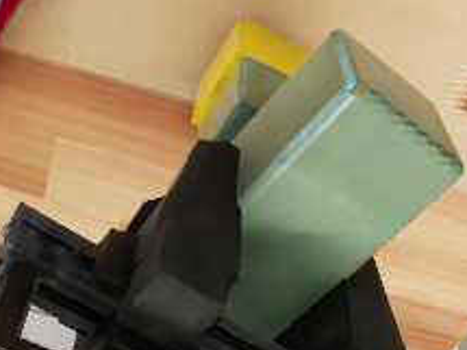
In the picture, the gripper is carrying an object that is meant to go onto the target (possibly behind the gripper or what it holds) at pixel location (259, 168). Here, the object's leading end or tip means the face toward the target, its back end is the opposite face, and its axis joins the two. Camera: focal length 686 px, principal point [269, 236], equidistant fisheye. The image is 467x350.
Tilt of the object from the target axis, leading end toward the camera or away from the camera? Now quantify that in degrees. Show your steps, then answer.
Leading end at [260, 197]
20 mm back along its center line: [262, 250]
If it were straight, that would be at [257, 255]
The difference has a component of 4.5 px toward the camera
At about 3.46 px/mm, that's 4.5 / 3.46 = 1.3 mm
Its back end leans asin(1.3 / 20) = 4° that way, so its leading end points away from the camera
Answer: Away, 4°
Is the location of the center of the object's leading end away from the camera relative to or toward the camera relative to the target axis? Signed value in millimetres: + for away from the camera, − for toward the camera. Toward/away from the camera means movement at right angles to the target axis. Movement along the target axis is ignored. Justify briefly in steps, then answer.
Leading end at [260, 197], target at [259, 168]
Gap along the axis ≈ 17.9 mm
Pushed straight on, it lands at [262, 154]
Its miss has a component of 13.8 px toward the camera
Scale that way ≈ 3.17 px/mm
Offset = 13.8 / 3.17 = 4.4 mm
Answer: -4.4
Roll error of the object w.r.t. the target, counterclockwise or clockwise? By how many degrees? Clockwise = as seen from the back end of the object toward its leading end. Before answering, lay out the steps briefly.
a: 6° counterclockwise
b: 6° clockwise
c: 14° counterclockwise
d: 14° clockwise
Across its leading end, its midline runs from [208, 164] to [307, 228]
Matched to the target, that would run from [201, 175] to [315, 218]
So it's rolled about 14° clockwise
Answer: d
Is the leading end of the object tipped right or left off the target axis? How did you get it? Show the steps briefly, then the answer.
Leading end at [260, 197]
20 mm back along its center line: [262, 250]
If it were straight, that would be at [257, 255]
The difference has a component of 5.4 px right
At about 4.7 px/mm, that's 5.4 / 4.7 = 1.1 mm
Its back end leans asin(1.1 / 20) = 3° that way, so its leading end points left
Answer: Left
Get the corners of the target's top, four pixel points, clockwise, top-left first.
[230, 101], [337, 147], [285, 226], [186, 188]
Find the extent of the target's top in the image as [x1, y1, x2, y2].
[186, 101, 337, 226]
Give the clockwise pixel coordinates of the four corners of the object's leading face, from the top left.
[337, 22], [435, 104], [203, 329], [109, 279]
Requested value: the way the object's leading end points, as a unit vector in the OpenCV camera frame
[-0.04, -0.61, 0.79]
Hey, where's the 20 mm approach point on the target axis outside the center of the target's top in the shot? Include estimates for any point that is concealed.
[257, 217]
